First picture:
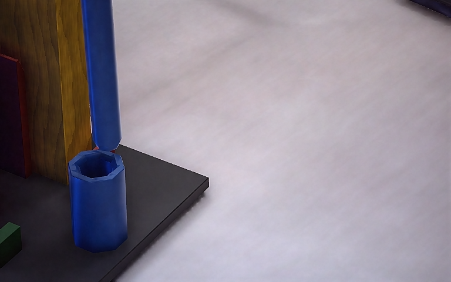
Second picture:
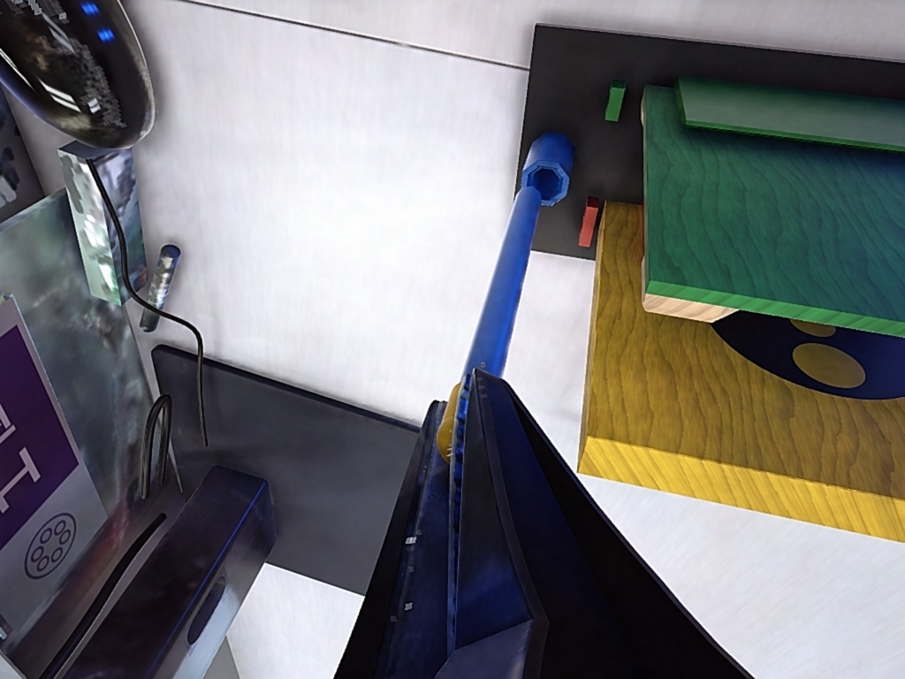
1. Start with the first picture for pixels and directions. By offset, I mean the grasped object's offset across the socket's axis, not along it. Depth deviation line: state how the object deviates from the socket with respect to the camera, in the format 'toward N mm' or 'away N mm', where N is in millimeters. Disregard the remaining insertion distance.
toward 1.6 mm
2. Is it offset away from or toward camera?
Toward
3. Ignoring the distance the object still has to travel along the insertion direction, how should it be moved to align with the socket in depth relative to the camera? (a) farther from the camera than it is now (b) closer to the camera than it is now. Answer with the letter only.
a
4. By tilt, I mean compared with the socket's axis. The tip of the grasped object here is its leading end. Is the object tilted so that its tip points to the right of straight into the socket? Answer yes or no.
yes
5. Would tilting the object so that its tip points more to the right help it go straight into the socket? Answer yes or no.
no
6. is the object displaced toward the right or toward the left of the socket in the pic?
toward the right
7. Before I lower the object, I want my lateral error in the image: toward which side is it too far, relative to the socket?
The right.
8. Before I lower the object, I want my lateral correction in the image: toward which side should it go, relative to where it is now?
The left.
